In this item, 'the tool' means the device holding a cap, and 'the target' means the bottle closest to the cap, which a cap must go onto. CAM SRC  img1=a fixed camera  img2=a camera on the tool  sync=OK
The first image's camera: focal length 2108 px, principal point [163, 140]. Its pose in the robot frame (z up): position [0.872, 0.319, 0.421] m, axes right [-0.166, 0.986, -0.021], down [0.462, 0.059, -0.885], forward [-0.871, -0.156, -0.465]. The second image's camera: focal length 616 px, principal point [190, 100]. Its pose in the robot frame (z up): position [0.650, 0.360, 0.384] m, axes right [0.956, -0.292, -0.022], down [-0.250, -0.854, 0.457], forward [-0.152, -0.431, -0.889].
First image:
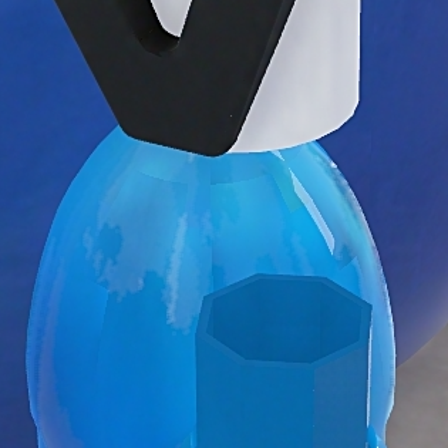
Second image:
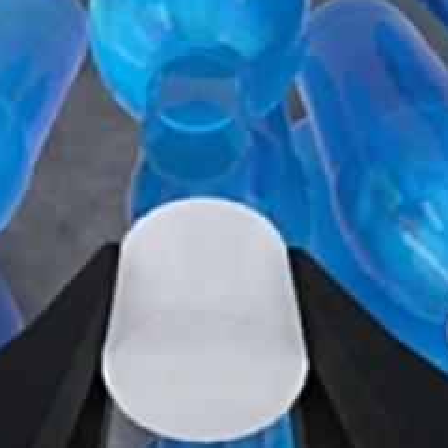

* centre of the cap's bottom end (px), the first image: [240, 96]
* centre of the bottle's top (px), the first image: [284, 319]
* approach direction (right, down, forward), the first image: [0.02, 0.89, 0.46]
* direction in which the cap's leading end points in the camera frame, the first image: [0.03, 0.88, 0.47]
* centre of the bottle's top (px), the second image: [195, 142]
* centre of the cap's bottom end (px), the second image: [203, 266]
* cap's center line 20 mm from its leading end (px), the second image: [204, 358]
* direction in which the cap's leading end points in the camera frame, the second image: [0.01, -0.46, 0.89]
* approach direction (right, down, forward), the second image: [0.02, -0.46, 0.89]
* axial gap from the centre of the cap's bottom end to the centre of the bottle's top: 34.1 mm
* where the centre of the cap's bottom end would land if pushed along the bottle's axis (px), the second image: [203, 163]
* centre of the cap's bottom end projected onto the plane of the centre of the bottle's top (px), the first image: [241, 317]
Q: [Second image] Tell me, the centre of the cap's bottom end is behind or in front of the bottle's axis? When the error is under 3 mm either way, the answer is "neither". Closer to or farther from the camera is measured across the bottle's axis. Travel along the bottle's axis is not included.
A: behind
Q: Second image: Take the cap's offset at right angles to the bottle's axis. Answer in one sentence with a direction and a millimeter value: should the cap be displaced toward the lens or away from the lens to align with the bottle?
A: It should be displaced 5.6 mm toward the lens.
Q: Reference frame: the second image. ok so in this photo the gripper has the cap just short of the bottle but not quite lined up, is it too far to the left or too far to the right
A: too far to the right
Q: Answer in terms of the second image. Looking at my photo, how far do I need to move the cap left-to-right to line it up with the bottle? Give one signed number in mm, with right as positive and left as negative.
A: -2.0 mm
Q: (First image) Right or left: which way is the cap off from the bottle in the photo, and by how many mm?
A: Left, 6.0 mm
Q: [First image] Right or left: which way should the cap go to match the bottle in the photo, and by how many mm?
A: Right, 6.0 mm
